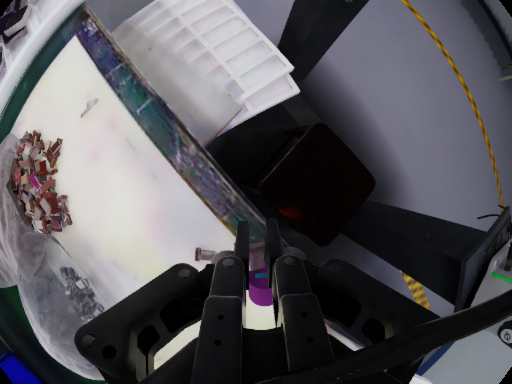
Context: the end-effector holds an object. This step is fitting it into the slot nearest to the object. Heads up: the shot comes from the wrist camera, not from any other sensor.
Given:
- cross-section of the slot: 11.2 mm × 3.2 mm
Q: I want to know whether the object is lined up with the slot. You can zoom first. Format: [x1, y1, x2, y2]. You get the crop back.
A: [200, 220, 300, 320]
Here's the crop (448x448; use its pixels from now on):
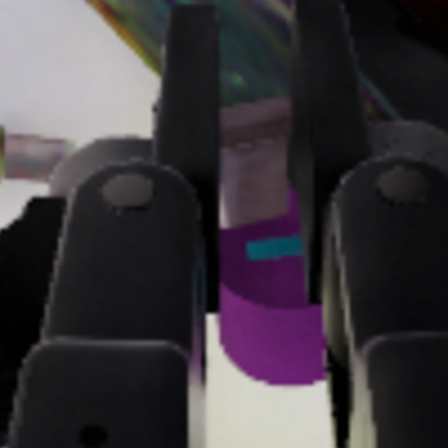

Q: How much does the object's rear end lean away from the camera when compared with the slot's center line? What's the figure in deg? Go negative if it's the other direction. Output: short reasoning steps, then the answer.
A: If it were straight, the object would be seen about 40° from end-on
It's seen about 52° from end-on
Its rear end leans 52 - 40 = 12° away from the camera, so its leading end points toward the camera
Final answer: 12

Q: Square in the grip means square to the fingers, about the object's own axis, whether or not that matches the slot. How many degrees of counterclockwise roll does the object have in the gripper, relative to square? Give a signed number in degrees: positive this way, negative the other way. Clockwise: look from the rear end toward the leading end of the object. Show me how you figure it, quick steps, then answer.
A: Across its leading end, its midline runs from [223, 227] to [286, 211]
Square in the fingers, that would run from [221, 220] to [288, 218]
So it's rolled about 19° counterclockwise
Final answer: 19

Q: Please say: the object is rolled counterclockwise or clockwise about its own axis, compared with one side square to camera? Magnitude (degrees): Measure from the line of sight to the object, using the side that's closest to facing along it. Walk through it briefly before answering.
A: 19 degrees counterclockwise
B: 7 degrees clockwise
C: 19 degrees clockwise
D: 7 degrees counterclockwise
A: Across its leading end, its midline runs from [223, 227] to [286, 211]
Square to the camera, that would run from [221, 220] to [288, 218]
So it's rolled about 19° counterclockwise
Final answer: A

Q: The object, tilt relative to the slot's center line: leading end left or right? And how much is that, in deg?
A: left, 1 degree
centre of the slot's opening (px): [288, 246]
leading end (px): [255, 219]
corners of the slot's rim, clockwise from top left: [251, 242], [322, 234], [325, 249], [254, 258]
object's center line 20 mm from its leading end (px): [251, 107]
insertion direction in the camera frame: [0.04, 0.87, 0.49]
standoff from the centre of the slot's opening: 7.7 mm
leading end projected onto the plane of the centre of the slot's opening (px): [257, 250]
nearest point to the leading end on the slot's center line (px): [287, 214]
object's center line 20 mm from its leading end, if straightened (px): [249, 125]
